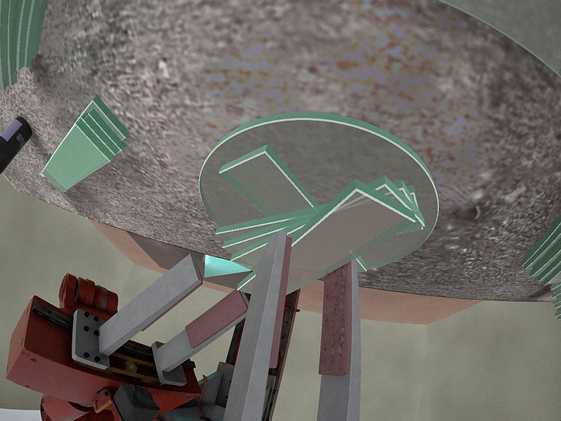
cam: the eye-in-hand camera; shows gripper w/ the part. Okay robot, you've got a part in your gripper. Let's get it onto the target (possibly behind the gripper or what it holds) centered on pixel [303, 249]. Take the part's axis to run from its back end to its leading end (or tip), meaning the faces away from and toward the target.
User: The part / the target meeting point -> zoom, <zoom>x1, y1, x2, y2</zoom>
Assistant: <zoom>130, 60, 430, 360</zoom>
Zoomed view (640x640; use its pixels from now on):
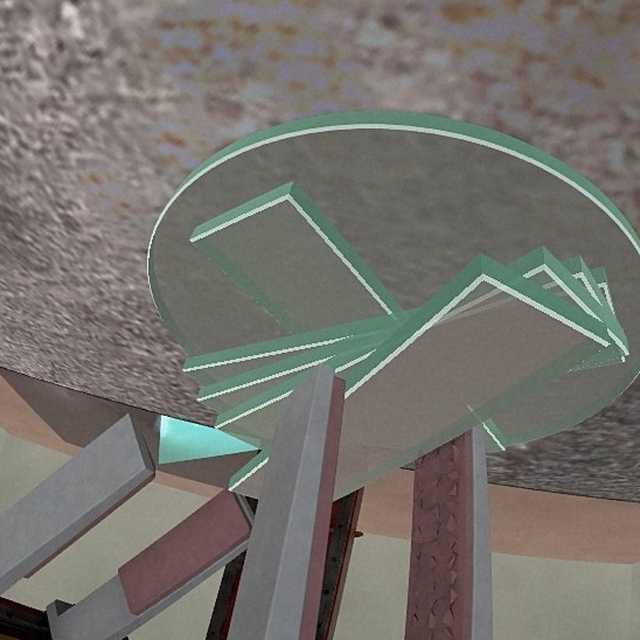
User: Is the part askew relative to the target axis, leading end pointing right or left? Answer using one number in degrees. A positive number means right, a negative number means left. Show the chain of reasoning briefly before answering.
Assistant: Leading end at (363, 429)
10 mm back along its center line: (359, 467)
If it were straight, that would be at (355, 467)
The difference has a component of 3.6 px right
At about 4.33 px/mm, that's 3.6 / 4.33 = 0.8 mm
Its back end leans asin(0.8 / 10) = 5° that way, so its leading end points left
=> -5
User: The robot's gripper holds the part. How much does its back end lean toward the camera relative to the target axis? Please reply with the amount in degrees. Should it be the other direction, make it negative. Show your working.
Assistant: If it were straight, the part would be seen about 66° from end-on
It's seen about 64° from end-on
Its back end leans 66 - 64 = 2° toward the camera, so its leading end points away from the camera
=> +2
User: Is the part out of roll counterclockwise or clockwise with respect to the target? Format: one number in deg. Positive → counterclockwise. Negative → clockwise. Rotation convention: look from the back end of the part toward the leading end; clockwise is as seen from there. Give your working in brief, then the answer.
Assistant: Across its leading end, its midline runs from (307, 410) to (414, 445)
Matched to the target, that would run from (313, 406) to (407, 448)
So it's rolled about 11° counterclockwise
=> +11
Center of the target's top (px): (370, 403)
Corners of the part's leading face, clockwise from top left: (230, 477), (480, 252), (606, 324), (311, 501)
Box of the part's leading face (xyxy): [230, 252, 606, 501]
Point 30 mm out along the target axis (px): (347, 520)
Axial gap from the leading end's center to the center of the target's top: 7.3 mm
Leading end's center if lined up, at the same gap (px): (365, 429)
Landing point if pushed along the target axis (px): (368, 402)
